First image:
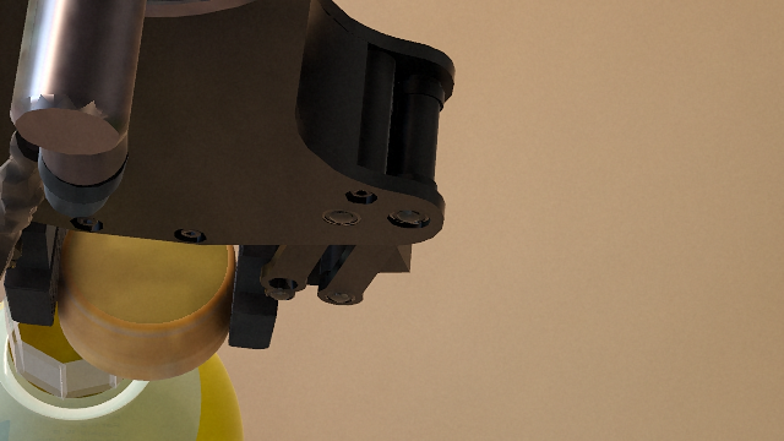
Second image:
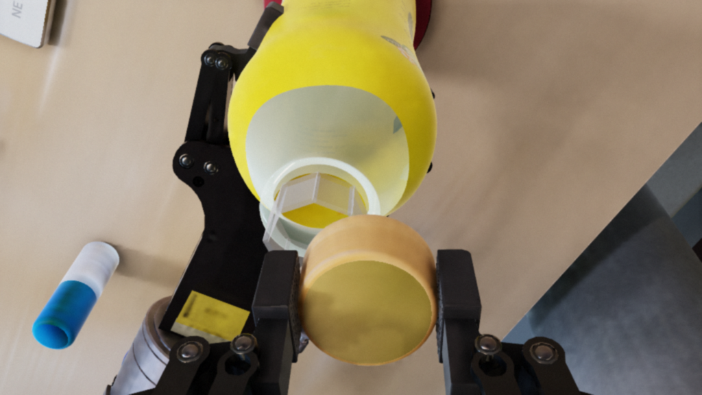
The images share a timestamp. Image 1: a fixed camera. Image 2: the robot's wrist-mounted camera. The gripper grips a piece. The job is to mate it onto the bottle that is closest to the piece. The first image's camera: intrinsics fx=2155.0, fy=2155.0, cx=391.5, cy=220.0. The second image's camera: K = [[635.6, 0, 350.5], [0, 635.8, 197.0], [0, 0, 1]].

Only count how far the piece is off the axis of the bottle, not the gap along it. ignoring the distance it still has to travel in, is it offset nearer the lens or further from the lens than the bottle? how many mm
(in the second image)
further from the lens, 1 mm

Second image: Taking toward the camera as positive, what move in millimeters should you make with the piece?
1 mm

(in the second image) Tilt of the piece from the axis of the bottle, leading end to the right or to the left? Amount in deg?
right, 0.6°

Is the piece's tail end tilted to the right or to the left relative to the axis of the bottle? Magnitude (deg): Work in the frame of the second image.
left, 0.6°

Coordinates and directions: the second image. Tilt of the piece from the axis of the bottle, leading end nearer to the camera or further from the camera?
further

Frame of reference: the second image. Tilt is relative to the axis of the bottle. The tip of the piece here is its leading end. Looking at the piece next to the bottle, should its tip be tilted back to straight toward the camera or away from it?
Its tip should be tilted back toward the camera.
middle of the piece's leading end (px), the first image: (146, 306)
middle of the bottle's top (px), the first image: (74, 306)
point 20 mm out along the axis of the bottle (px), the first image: (73, 254)
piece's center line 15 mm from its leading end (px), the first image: (148, 260)
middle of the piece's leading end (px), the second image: (368, 271)
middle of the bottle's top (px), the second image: (315, 242)
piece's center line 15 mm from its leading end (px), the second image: (367, 310)
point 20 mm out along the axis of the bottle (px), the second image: (307, 296)
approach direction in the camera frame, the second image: [0.04, -0.53, 0.85]
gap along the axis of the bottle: 8 mm
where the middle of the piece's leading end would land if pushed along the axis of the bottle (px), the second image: (369, 250)
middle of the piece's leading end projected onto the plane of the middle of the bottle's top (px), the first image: (145, 327)

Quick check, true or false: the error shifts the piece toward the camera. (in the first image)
True

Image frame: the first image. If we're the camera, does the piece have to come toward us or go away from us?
away from us
